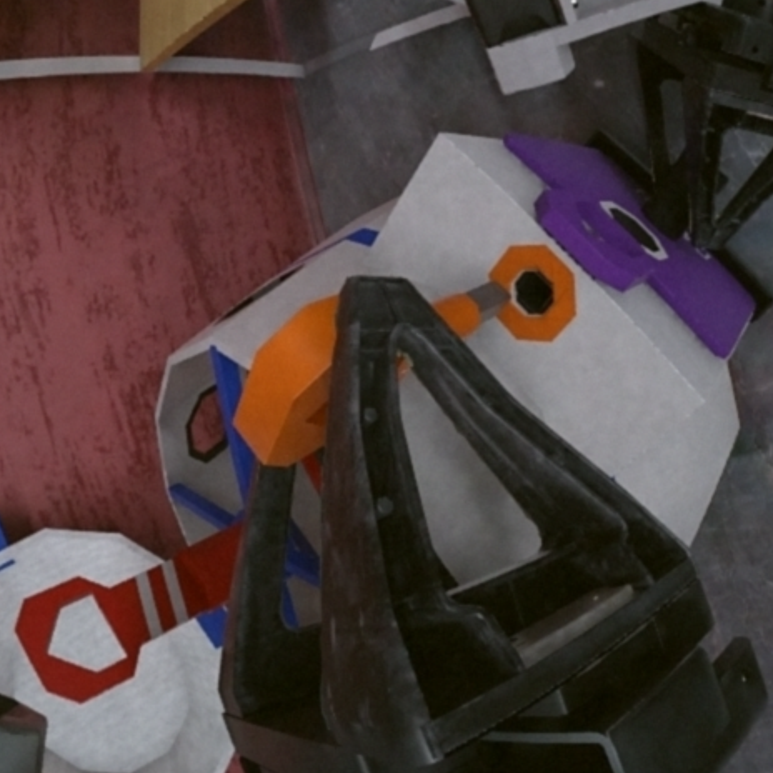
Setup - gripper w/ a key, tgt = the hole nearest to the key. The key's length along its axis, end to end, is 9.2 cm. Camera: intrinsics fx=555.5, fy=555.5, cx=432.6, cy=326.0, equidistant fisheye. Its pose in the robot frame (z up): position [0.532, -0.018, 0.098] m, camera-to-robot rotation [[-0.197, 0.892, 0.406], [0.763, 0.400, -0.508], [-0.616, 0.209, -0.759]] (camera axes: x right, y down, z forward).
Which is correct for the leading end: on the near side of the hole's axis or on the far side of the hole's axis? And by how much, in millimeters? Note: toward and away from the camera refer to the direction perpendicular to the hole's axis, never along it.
far side, 3 mm
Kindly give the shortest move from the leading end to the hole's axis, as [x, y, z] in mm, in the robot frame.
[0.2, 3.9, 0.0]
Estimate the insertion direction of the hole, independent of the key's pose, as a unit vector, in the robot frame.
[0.00, 0.00, -1.00]
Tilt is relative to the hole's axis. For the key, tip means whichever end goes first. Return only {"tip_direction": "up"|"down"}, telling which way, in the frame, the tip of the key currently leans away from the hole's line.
{"tip_direction": "up"}
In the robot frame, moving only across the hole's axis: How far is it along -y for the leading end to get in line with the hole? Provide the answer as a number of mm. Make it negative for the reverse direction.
-4
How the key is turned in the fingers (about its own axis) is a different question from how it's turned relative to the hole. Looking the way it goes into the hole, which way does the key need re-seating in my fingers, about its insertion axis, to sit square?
Clockwise
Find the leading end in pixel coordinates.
(500,295)
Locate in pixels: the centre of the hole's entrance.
(530,293)
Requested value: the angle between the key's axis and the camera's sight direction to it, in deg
34 deg
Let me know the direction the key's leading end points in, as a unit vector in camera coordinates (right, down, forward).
[0.60, -0.29, 0.75]
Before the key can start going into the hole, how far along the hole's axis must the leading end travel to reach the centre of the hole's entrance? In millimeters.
13 mm
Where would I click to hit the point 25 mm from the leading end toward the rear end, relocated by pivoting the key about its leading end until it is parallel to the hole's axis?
(453,309)
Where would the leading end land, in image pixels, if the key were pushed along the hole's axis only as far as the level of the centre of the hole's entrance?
(521,288)
